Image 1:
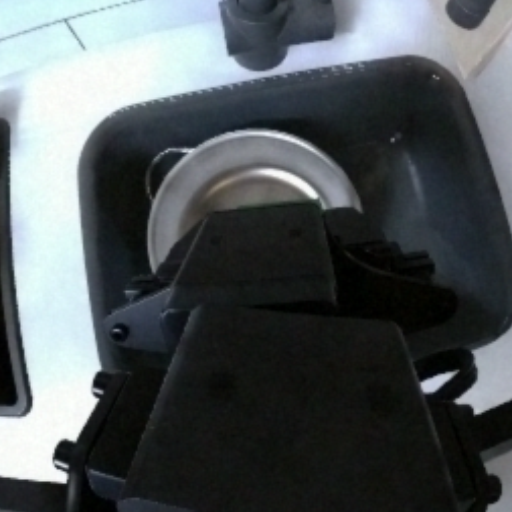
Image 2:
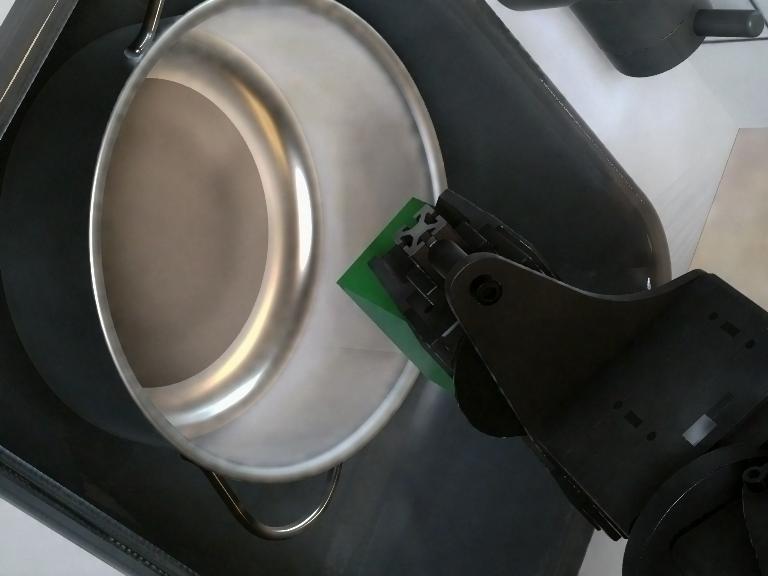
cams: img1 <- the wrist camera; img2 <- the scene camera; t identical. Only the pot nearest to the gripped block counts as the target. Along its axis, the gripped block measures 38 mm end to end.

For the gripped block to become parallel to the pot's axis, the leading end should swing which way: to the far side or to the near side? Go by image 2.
Near side

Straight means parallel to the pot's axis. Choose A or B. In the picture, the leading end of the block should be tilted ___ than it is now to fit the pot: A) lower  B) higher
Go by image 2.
A

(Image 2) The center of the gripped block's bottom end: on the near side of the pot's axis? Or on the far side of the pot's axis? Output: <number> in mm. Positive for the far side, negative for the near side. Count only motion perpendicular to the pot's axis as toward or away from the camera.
7.5

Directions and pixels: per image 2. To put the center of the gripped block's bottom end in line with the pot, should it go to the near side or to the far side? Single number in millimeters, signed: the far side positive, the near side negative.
-7.5
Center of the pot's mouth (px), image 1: (255, 233)
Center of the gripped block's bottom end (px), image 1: (281, 230)
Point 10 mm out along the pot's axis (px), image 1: (254, 230)
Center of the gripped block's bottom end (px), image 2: (420, 289)
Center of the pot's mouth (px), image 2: (290, 235)
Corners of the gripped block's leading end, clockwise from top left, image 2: (412, 196), (499, 295), (427, 378), (336, 282)
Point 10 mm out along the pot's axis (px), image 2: (319, 235)
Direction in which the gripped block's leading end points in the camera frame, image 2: [-0.48, -0.26, 0.84]
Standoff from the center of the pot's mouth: 36.4 mm
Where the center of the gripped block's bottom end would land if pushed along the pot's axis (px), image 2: (310, 284)
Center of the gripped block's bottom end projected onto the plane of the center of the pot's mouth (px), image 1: (280, 240)
